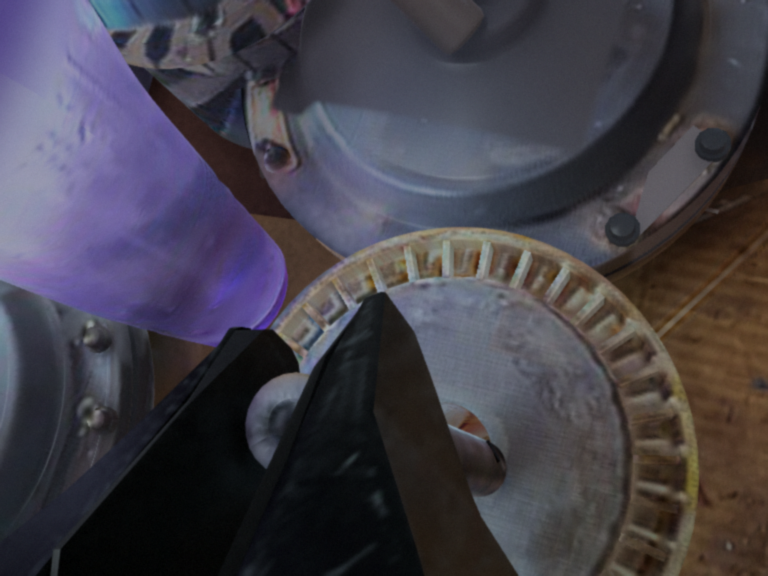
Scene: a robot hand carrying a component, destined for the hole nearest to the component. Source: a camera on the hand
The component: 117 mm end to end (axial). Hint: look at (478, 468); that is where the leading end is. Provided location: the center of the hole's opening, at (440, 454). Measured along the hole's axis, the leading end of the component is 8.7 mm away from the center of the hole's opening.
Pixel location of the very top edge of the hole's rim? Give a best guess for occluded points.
(439, 402)
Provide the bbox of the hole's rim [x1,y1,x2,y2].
[390, 402, 492, 507]
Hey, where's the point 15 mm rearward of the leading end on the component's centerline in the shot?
(466, 465)
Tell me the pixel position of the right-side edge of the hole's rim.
(492, 453)
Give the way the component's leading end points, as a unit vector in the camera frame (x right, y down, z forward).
[0.29, 0.25, 0.92]
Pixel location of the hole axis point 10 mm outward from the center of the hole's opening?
(431, 451)
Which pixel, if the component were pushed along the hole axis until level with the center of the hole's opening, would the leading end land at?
(485, 470)
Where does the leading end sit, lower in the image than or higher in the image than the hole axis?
Lower
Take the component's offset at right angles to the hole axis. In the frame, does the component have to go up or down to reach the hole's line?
It has to go up in the frame.
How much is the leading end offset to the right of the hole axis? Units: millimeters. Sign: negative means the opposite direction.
12
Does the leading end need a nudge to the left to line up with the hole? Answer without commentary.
Yes
